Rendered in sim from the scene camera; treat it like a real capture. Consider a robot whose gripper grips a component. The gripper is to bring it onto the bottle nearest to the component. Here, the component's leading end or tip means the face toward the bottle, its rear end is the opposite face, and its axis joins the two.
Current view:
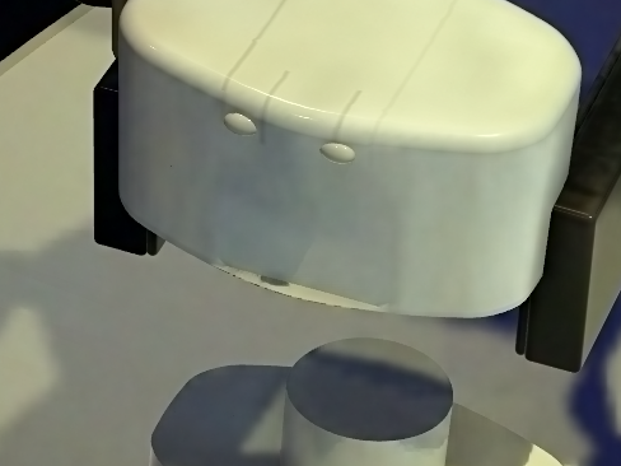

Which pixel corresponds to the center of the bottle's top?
x=370, y=388

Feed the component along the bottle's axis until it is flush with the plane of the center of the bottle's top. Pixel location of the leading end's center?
x=324, y=368

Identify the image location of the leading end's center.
x=339, y=210

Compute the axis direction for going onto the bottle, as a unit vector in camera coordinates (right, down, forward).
[-0.09, 0.78, 0.62]

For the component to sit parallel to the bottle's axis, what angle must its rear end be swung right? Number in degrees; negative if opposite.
1

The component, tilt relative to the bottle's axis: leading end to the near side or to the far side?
Far side

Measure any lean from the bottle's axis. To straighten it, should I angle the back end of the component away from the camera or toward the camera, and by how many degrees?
Away from the camera, 3 degrees

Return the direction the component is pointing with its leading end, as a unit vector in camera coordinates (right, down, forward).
[-0.06, 0.75, 0.66]

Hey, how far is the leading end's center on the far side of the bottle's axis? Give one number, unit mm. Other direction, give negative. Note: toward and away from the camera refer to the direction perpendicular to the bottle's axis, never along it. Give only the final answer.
2.6

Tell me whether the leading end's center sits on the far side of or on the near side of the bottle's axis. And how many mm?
2.6 mm to the far side

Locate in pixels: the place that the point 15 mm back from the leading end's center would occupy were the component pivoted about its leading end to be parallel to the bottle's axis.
x=350, y=92

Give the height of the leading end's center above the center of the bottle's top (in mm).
21.1
